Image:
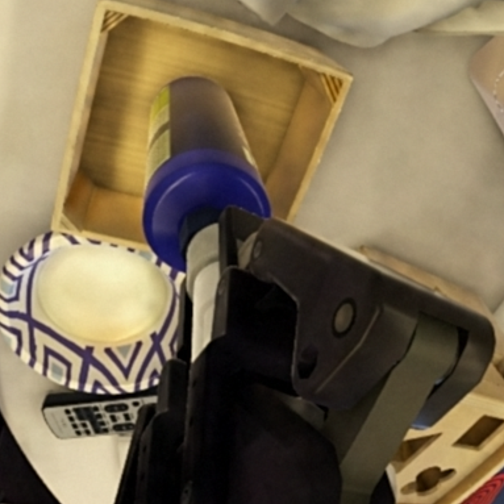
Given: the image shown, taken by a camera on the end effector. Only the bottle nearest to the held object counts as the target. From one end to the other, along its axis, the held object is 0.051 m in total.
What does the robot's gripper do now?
Tilt the held object's rear end 4° right and 3° to the near side, pivoting on its leading end. Move the held object 0.0052 m left. Then slide it straight on.
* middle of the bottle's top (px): (211, 251)
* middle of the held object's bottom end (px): (227, 255)
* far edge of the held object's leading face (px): (231, 285)
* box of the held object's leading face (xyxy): [187, 221, 266, 285]
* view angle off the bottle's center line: 33°
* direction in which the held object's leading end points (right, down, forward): [0.06, -0.59, 0.80]
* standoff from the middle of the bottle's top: 0.0035 m
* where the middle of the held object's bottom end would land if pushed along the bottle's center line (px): (226, 249)
